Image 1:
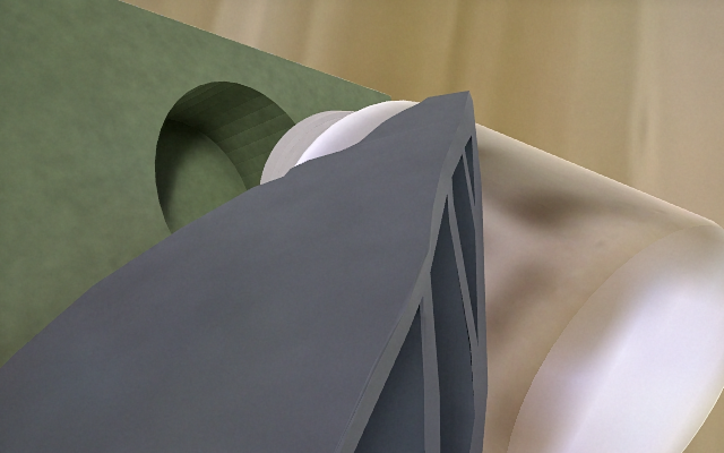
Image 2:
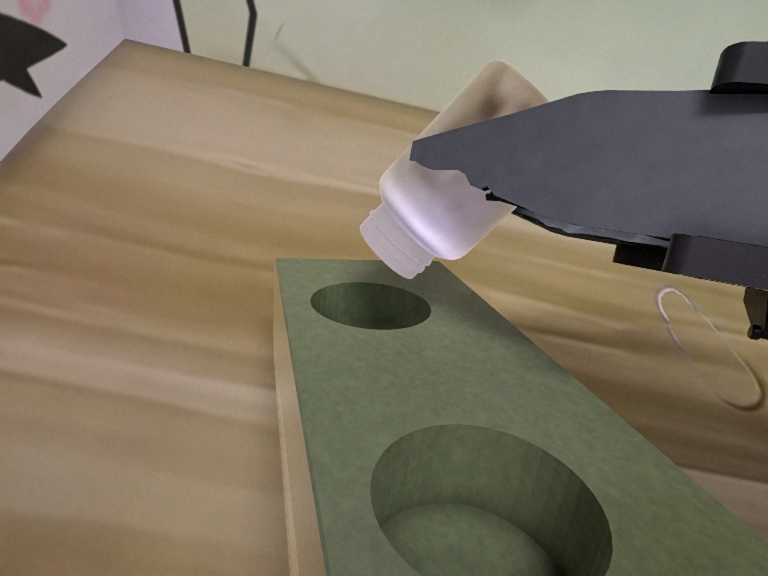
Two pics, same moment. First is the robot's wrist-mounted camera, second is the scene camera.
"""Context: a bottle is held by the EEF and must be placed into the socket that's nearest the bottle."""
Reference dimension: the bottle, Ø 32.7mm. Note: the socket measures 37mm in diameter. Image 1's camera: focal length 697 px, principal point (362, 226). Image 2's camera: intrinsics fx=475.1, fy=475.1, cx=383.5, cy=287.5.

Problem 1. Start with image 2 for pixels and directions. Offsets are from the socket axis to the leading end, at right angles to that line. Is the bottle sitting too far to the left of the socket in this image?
No
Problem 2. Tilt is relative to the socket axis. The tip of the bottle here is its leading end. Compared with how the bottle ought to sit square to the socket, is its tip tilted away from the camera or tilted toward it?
Away from the camera
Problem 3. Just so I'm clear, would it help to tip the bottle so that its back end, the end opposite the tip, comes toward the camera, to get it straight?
No
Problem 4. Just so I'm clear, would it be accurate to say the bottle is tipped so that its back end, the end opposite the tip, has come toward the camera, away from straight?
Yes
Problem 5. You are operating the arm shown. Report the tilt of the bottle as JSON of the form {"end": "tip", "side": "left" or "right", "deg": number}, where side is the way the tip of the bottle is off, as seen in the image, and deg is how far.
{"end": "tip", "side": "left", "deg": 38}
